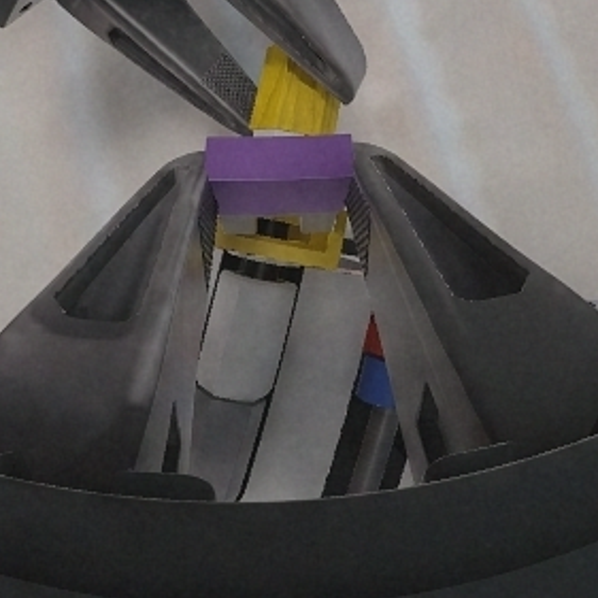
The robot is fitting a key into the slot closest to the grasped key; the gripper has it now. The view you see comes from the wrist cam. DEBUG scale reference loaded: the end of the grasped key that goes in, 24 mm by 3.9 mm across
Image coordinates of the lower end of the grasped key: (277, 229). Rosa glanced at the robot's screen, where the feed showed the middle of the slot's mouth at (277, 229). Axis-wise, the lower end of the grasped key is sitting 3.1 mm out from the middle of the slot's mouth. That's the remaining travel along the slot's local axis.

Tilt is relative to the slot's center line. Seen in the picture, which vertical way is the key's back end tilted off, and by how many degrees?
Up, 18°

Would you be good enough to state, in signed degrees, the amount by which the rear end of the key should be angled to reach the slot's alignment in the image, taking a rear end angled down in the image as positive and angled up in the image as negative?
+18°

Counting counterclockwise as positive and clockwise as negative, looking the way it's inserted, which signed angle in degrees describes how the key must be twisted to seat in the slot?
-12°

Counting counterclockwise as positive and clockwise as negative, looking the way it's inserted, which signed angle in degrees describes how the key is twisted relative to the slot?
12°

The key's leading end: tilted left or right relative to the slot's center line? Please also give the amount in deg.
right, 5 degrees

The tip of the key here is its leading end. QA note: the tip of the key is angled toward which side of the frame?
Right
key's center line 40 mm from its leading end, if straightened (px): (304, 236)
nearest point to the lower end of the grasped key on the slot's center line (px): (278, 230)
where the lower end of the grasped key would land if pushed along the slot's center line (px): (276, 229)
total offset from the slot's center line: 0.2 mm
